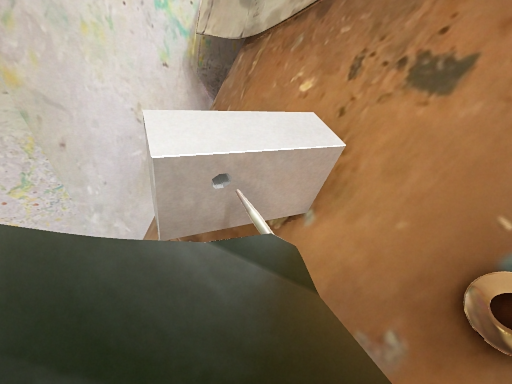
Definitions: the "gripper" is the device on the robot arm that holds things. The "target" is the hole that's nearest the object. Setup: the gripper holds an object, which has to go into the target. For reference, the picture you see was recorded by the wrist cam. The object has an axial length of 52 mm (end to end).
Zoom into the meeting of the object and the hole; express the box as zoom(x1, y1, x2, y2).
zoom(190, 150, 290, 250)
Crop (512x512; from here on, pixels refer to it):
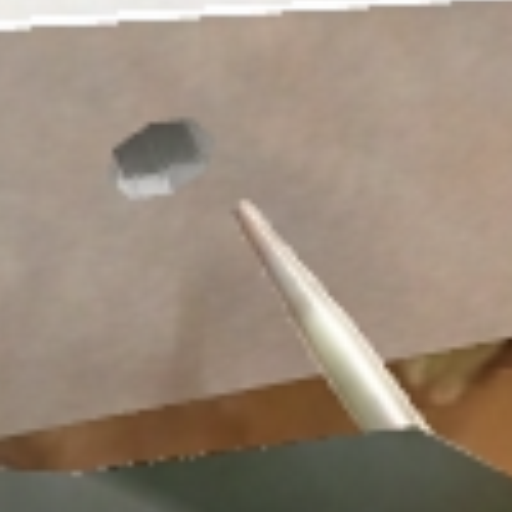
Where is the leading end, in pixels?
[236, 202]
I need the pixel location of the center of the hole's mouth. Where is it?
[161, 159]
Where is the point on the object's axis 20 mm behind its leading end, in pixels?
[366, 388]
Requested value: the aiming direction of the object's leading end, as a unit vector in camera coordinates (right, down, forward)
[-0.56, -0.77, 0.31]
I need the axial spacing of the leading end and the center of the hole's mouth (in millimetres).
4 mm
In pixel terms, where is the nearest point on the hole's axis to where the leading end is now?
[176, 194]
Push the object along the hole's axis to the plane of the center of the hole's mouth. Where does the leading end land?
[220, 168]
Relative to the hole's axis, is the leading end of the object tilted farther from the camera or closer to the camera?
Closer
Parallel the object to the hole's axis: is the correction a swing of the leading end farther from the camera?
Yes
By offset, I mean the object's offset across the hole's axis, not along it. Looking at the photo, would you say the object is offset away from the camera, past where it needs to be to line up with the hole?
Yes
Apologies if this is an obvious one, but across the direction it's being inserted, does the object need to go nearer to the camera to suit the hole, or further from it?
nearer
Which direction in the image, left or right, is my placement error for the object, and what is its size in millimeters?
Right, 4 mm
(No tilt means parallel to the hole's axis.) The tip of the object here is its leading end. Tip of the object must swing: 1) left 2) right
2
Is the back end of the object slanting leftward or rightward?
It slants rightward.
